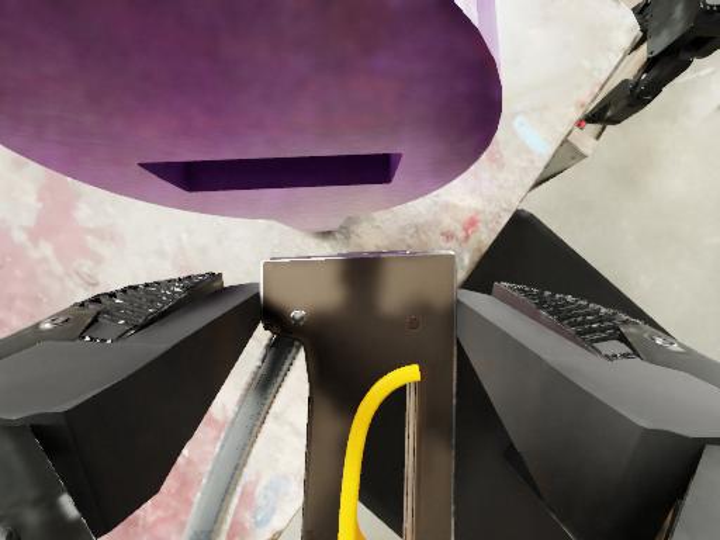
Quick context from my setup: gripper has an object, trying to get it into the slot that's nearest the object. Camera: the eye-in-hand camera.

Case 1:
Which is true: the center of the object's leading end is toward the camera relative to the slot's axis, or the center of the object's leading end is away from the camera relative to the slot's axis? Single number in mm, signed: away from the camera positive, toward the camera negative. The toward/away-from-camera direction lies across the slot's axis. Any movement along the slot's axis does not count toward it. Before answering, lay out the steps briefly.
Leading end at (358, 253), slot at (281, 174)
Gap along the axis ≈ 27.3 mm
Pushed straight in, it lands at (355, 191)
Its miss has a component of 17.2 px away from the camera
Scale that way ≈ 0.94 px/mm
Offset = 17.2 / 0.94 = 18.3 mm
=> 18.3

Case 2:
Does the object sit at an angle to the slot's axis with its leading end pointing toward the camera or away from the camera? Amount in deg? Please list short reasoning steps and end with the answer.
Leading end at (358, 253)
50 mm back along its center line: (363, 370)
If it were straight, that would be at (364, 369)
The difference has a component of 0.8 px toward the camera
At about 0.84 px/mm, that's 0.8 / 0.84 = 1.0 mm
Its tail end leans asin(1.0 / 50) = 1° that way, so its leading end points away from the camera
=> away, 1°

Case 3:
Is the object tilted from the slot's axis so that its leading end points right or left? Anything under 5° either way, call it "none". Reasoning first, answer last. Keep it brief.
Leading end at (358, 253)
50 mm back along its center line: (363, 370)
If it were straight, that would be at (364, 369)
The difference has a component of 1.9 px left
At about 2.33 px/mm, that's 1.9 / 2.33 = 0.8 mm
Its tail end leans asin(0.8 / 50) = 1° that way, so its leading end points right
=> none

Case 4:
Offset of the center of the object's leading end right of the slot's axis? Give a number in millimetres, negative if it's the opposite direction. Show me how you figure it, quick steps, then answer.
Leading end at (358, 253), slot at (281, 174)
Gap along the axis ≈ 27.3 mm
Pushed straight in, it lands at (355, 191)
Its miss has a component of 72.1 px right
Scale that way ≈ 2.53 px/mm
Offset = 72.1 / 2.53 = 28.5 mm
=> 28.5

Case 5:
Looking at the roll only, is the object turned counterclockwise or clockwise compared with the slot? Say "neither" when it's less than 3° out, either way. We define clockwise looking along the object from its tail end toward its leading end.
neither
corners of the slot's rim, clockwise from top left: (132, 163), (403, 152), (391, 183), (186, 192)
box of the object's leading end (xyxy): [266, 246, 449, 259]
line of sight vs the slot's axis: 68°
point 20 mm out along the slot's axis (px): (283, 230)
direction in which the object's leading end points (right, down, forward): [-0.04, -1.00, 0.07]
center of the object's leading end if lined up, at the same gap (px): (284, 250)
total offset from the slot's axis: 33.9 mm
